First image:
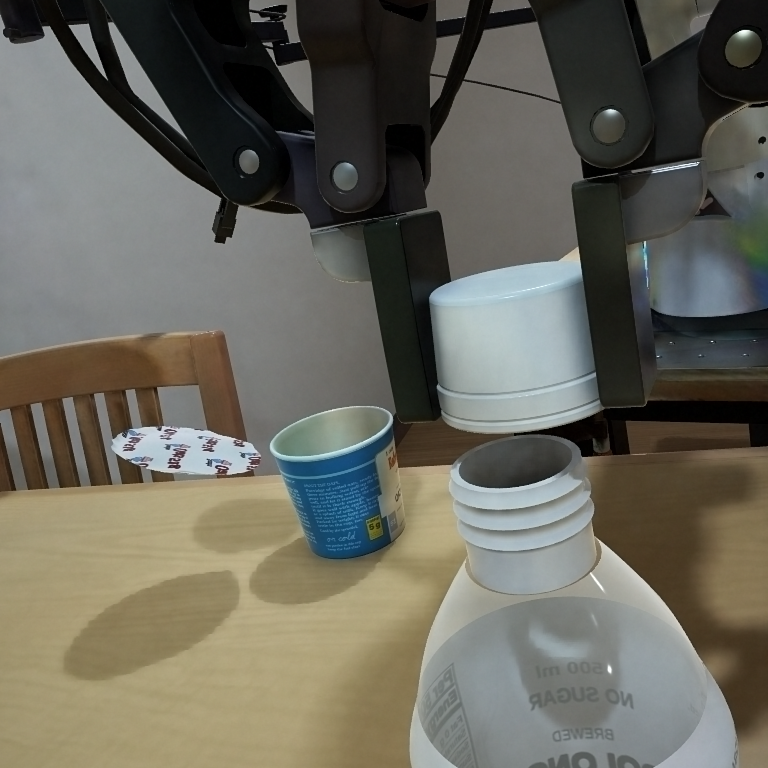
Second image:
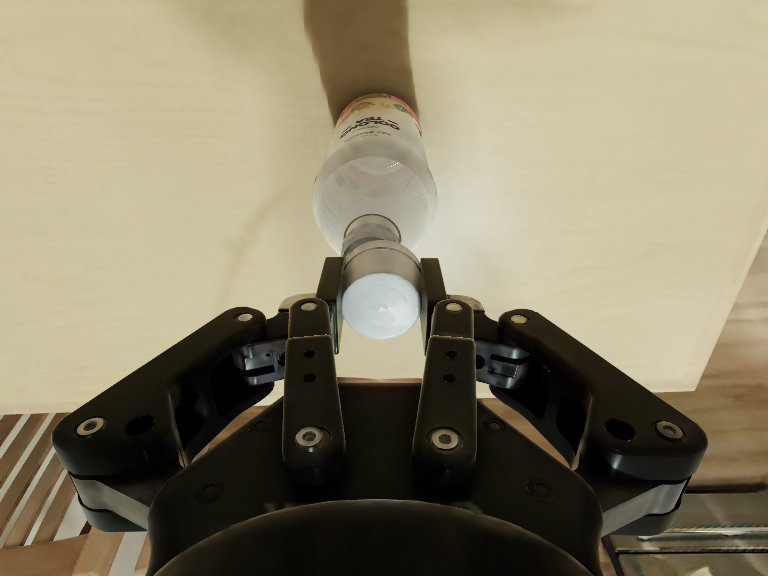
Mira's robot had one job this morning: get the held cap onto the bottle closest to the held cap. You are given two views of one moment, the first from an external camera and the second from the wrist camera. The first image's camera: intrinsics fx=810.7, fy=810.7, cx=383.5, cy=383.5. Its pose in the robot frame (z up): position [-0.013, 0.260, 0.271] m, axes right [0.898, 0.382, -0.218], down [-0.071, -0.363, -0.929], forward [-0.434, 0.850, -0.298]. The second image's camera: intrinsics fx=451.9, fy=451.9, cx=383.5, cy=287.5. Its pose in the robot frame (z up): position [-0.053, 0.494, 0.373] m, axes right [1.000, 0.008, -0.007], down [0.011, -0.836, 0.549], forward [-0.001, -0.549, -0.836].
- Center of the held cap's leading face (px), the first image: (529, 401)
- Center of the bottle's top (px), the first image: (514, 461)
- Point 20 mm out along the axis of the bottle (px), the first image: (496, 363)
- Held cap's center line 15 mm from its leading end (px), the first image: (516, 323)
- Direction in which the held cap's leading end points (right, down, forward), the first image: [0.20, 0.95, 0.26]
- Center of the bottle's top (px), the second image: (371, 263)
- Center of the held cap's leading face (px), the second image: (381, 276)
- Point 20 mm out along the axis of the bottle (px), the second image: (369, 289)
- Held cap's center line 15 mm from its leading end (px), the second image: (381, 296)
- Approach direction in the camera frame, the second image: [0.01, -0.55, 0.84]
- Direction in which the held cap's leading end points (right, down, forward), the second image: [0.01, -0.51, 0.86]
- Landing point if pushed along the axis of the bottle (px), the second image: (382, 262)
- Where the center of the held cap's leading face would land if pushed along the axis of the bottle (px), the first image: (539, 459)
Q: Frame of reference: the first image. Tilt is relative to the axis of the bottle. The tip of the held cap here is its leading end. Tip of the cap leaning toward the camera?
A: Yes
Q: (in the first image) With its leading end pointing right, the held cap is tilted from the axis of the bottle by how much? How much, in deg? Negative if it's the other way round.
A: -1
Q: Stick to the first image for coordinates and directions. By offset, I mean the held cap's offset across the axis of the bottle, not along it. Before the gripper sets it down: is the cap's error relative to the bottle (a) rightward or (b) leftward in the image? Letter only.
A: a
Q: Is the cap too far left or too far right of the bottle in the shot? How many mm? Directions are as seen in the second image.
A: Right, 4.7 mm
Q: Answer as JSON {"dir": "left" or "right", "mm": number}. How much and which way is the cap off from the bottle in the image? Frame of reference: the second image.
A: {"dir": "right", "mm": 4.7}
